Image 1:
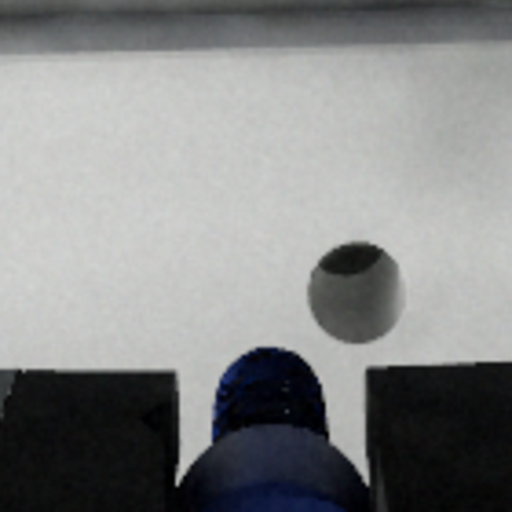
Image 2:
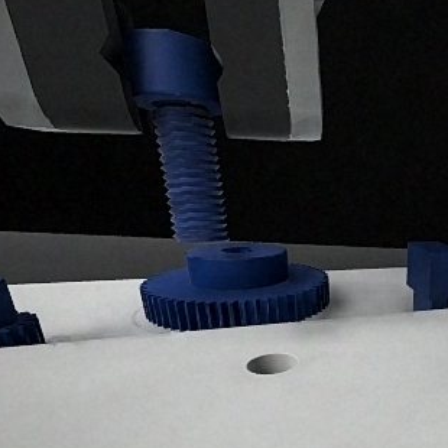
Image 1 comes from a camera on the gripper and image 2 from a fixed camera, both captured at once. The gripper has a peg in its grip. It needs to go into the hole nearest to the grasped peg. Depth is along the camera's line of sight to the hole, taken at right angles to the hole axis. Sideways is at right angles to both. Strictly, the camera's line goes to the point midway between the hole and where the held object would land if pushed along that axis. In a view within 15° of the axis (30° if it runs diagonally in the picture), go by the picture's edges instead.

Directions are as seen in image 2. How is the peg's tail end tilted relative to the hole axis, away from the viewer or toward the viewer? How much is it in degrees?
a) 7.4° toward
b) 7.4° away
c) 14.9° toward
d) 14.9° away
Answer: b
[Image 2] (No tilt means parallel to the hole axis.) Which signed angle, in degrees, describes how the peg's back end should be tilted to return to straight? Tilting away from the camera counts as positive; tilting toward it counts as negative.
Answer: -7.4°
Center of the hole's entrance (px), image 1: (357, 293)
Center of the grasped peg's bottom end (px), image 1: (269, 403)
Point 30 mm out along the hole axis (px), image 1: (399, 486)
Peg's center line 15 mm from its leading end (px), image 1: (271, 496)
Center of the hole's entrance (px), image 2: (272, 362)
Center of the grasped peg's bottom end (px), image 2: (203, 241)
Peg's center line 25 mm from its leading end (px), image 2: (176, 73)
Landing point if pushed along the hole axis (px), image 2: (222, 363)
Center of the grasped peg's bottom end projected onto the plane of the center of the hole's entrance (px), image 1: (262, 271)
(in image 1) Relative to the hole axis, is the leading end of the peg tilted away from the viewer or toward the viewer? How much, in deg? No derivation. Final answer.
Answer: Away, 7.4°
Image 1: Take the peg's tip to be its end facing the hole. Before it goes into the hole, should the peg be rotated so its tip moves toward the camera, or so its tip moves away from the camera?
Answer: It should be rotated so its tip moves toward the camera.
